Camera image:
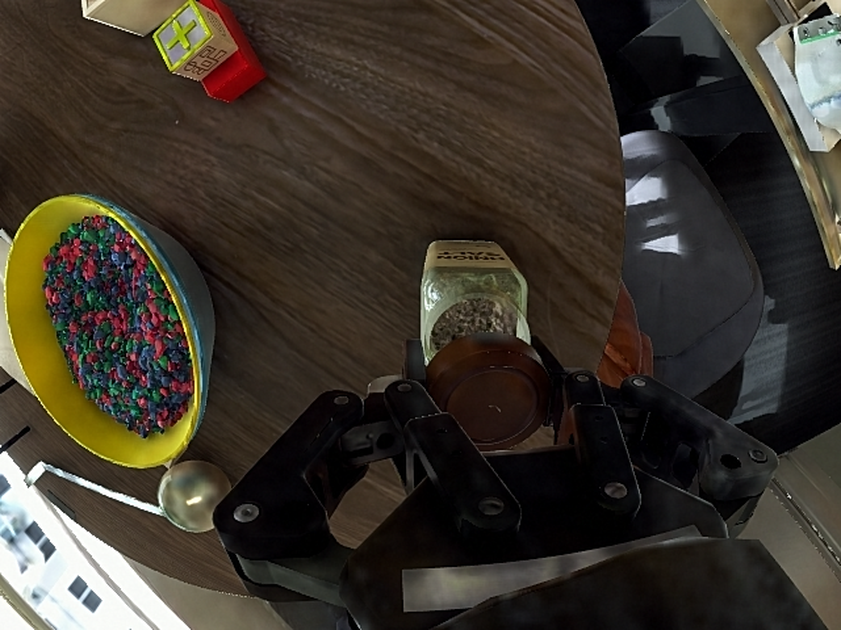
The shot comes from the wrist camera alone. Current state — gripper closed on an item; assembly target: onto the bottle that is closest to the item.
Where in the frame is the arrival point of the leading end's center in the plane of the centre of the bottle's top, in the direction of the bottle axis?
(482, 377)
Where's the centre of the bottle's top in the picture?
(477, 344)
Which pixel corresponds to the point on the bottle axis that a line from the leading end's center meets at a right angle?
(479, 352)
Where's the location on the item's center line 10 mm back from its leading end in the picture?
(489, 403)
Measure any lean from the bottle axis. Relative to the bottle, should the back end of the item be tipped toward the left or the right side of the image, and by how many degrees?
Toward the left side, 4 degrees
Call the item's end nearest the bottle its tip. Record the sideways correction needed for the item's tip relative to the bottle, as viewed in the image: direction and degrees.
Right, 4°
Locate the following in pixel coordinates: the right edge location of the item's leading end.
(544, 371)
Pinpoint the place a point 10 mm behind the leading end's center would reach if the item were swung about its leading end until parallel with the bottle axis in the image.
(486, 400)
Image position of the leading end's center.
(483, 386)
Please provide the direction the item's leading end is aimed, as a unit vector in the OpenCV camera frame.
[-0.05, -0.44, 0.90]
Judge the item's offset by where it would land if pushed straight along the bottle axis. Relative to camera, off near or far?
Far
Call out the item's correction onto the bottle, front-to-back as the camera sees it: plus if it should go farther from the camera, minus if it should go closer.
-13 mm
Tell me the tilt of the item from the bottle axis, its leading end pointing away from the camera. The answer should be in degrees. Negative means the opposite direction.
-8
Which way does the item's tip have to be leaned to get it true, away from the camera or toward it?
Away
